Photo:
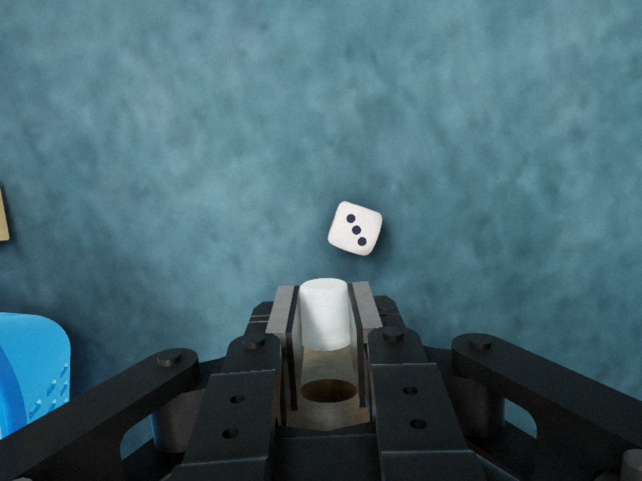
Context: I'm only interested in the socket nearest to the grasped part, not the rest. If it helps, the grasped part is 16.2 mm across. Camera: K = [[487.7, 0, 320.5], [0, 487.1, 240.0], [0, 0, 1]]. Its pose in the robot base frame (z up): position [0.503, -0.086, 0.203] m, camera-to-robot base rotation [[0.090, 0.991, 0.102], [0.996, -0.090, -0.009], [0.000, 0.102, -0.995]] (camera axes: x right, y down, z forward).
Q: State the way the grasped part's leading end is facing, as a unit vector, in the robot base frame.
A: [1.00, -0.04, -0.08]
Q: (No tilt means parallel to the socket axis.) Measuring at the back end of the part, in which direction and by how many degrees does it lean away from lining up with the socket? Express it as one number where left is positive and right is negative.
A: +1.6°
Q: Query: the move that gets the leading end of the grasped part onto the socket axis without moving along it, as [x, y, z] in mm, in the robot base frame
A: [0.0, 0.2, 3.5]
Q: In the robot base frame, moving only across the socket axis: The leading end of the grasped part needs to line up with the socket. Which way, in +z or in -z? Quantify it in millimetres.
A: 3.5 mm +z
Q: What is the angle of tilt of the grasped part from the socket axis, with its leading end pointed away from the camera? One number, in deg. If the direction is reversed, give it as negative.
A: 4.6
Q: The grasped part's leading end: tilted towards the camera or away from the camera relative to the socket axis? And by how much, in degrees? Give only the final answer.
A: 4.6° away
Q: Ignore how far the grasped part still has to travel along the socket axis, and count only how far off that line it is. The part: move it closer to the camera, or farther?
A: Closer
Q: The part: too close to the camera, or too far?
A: Too far
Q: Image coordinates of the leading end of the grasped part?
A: (326, 340)
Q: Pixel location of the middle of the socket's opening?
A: (328, 390)
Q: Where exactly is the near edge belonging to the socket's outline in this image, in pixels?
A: (328, 402)
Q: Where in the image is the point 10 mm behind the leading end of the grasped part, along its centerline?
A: (325, 310)
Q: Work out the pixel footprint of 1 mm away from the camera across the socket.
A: 1.3
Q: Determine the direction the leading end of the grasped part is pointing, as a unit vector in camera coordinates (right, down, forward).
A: [0.05, 0.98, 0.18]
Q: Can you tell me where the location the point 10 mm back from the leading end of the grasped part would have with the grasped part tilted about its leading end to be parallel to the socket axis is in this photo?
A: (326, 309)
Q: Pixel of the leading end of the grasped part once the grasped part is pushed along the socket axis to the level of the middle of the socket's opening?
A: (327, 385)
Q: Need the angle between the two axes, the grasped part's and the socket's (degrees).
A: 4.9
